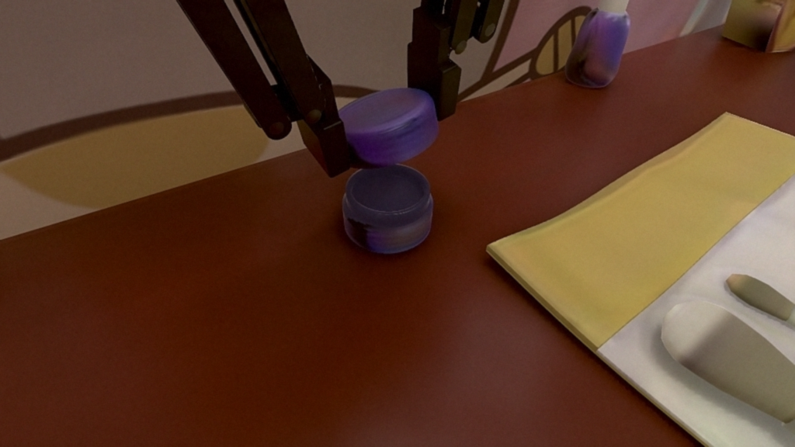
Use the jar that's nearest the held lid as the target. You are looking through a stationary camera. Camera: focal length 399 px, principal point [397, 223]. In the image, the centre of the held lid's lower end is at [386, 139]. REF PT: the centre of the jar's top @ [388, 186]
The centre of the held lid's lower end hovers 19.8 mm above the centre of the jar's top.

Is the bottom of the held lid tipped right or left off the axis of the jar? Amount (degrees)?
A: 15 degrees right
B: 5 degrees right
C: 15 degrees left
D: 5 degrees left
A
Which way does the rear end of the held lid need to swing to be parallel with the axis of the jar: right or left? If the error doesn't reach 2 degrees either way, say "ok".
right
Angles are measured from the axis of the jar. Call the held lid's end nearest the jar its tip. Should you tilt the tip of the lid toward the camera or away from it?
away
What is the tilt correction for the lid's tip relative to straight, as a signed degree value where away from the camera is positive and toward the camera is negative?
+4°
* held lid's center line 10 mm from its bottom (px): [378, 111]
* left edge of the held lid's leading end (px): [336, 151]
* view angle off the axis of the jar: 53 degrees
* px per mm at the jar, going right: 2.7
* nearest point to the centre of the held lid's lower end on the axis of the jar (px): [388, 139]
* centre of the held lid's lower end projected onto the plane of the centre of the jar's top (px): [386, 186]
